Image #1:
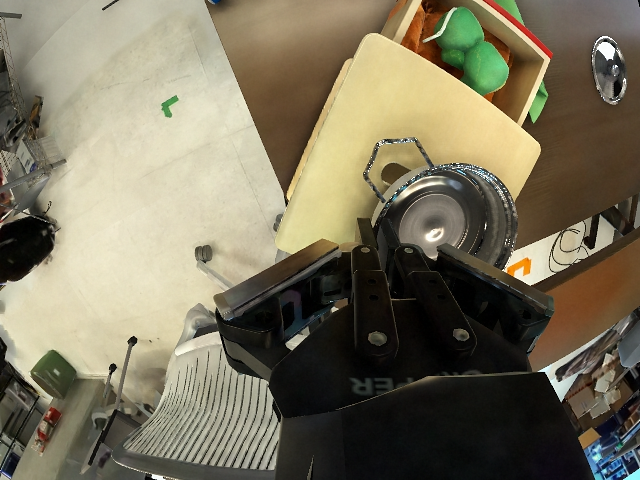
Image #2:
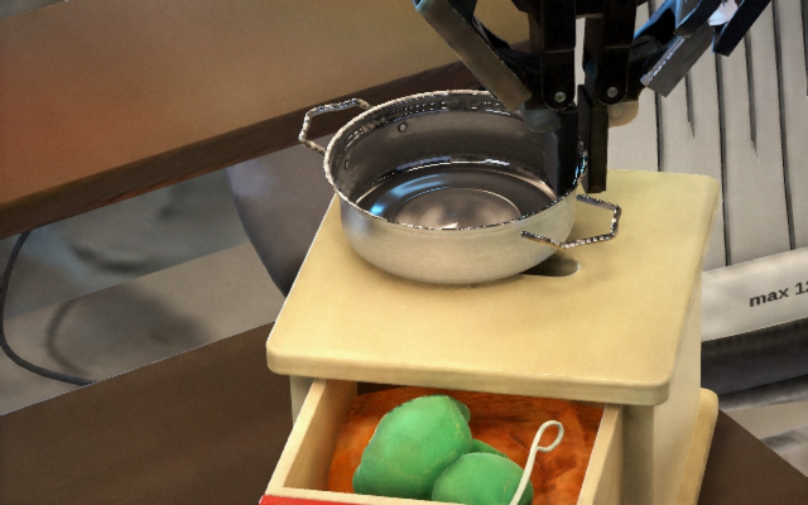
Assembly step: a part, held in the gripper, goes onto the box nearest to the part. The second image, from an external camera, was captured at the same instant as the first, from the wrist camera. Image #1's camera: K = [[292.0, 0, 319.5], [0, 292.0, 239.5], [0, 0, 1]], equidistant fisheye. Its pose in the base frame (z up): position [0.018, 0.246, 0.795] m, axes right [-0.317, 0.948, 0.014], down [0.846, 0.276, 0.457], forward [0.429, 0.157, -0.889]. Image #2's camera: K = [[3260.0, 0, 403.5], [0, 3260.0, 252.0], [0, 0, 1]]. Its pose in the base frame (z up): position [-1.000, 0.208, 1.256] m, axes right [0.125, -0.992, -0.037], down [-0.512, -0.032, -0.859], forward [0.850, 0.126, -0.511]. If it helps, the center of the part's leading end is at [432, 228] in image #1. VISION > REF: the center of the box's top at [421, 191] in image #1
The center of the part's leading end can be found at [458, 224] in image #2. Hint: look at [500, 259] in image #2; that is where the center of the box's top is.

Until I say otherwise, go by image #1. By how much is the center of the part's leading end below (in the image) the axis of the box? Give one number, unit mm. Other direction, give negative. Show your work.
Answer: Leading end at [432, 228], box at [421, 191]
Gap along the axis ≈ 2.7 mm
Pushed straight on, it lands at [431, 226]
Its miss has a component of 35.2 px down in the image
Scale that way ≈ 1.42 px/mm
Offset = 35.2 / 1.42 = 24.8 mm
Answer: 24.8
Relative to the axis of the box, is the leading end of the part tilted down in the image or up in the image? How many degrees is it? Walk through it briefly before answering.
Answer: Leading end at [432, 228]
20 mm back along its center line: [444, 240]
If it were straight, that would be at [443, 241]
The difference has a component of 1.3 px up in the image
At about 1.47 px/mm, that's 1.3 / 1.47 = 0.9 mm
Its rear end leans asin(0.9 / 20) = 3° that way, so its leading end points down in the image
Answer: 3° down
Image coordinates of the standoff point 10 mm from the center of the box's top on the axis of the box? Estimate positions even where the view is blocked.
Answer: [426, 196]
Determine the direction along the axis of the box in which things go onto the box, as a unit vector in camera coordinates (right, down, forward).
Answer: [-0.01, -0.46, 0.89]
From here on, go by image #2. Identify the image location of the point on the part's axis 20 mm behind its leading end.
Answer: [457, 180]
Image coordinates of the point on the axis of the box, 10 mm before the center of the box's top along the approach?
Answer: [500, 236]
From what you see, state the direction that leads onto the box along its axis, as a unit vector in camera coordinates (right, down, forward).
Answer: [0.04, 0.86, 0.51]
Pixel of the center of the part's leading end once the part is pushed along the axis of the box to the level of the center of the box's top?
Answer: [458, 230]
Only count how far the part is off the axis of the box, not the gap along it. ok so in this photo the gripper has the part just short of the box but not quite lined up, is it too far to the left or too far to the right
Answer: too far to the left
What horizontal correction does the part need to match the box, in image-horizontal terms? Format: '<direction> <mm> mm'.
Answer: right 15.7 mm
